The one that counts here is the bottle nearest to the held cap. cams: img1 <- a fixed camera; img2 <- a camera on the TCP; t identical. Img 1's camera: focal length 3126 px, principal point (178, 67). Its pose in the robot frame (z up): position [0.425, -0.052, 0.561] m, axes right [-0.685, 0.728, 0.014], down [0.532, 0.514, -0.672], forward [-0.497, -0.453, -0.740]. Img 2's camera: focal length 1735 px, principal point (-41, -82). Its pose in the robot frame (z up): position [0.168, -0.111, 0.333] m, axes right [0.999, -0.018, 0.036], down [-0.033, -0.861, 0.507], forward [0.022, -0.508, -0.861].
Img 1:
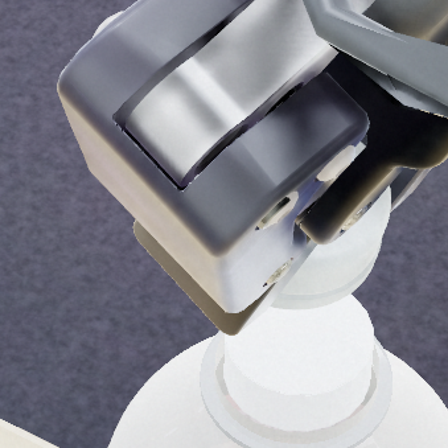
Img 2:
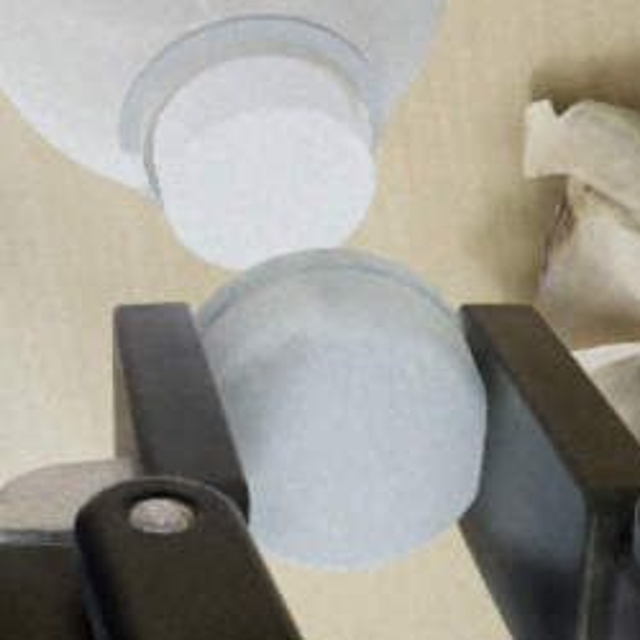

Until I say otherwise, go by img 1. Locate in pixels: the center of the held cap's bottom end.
(282, 227)
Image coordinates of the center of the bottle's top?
(299, 334)
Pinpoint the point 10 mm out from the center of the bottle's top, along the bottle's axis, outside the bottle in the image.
(302, 292)
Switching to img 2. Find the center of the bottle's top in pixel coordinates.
(269, 193)
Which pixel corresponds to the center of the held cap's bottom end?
(321, 376)
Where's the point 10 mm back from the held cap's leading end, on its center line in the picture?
(341, 442)
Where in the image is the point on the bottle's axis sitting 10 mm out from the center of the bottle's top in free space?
(288, 257)
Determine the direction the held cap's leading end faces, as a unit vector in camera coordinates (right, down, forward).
[0.02, -0.33, 0.94]
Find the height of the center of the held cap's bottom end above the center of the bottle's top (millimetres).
22.6 mm
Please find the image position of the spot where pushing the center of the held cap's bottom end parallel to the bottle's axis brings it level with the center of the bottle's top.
(275, 220)
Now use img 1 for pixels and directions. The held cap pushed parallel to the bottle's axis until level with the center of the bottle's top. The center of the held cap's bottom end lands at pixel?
(276, 323)
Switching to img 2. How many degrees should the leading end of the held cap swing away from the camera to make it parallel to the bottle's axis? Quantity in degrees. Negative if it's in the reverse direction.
-12
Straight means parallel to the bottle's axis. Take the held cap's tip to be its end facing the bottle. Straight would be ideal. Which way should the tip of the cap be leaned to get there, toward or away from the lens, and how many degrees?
Toward the lens, 12°
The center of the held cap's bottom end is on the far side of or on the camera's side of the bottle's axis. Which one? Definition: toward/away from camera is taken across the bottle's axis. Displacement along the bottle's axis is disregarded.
far side
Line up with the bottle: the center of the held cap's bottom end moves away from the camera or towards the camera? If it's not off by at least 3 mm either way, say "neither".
towards
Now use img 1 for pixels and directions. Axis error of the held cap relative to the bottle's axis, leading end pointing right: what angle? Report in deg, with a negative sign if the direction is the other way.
-11
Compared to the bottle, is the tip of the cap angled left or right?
Left.
